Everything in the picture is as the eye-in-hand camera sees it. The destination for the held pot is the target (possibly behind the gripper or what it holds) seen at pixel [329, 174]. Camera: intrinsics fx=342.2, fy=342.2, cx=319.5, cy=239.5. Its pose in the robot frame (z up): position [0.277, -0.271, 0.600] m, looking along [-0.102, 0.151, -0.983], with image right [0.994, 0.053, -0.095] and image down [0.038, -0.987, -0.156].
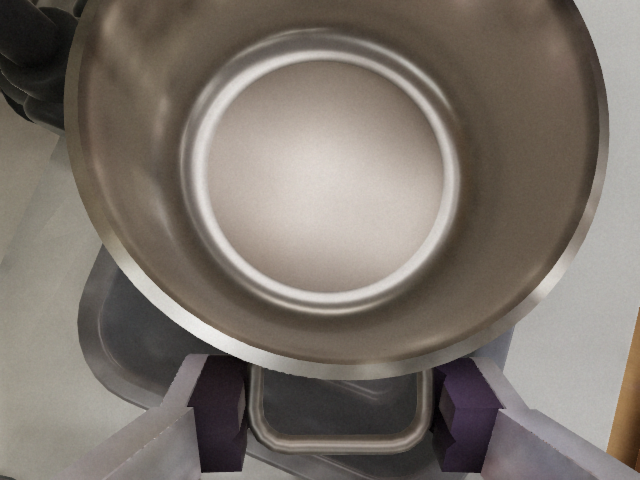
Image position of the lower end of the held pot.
(327, 172)
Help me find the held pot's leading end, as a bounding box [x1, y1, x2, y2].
[188, 46, 458, 310]
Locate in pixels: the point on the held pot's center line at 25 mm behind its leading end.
(336, 147)
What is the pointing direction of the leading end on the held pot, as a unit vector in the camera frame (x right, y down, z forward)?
[-0.08, 0.11, 0.99]
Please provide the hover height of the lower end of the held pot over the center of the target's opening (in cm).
2.29
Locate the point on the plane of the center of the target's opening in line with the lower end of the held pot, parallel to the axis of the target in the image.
(331, 190)
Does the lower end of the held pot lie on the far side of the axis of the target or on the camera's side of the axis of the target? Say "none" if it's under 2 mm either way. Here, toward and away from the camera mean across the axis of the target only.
camera's side
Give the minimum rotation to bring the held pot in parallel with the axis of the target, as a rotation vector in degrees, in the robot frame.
[-2, -10, 0]
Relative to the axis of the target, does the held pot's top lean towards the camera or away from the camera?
towards
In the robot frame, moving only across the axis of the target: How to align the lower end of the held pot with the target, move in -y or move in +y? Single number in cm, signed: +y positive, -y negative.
0.74
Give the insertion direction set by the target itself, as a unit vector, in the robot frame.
[0.00, 0.00, -1.00]
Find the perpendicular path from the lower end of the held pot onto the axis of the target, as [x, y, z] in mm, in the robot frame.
[-1.4, 7.4, 0.0]
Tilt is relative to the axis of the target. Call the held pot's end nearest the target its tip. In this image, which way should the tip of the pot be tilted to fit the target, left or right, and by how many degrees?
Right, 9 degrees
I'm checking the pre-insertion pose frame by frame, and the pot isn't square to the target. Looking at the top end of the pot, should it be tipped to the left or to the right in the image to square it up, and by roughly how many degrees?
To the left, about 9°
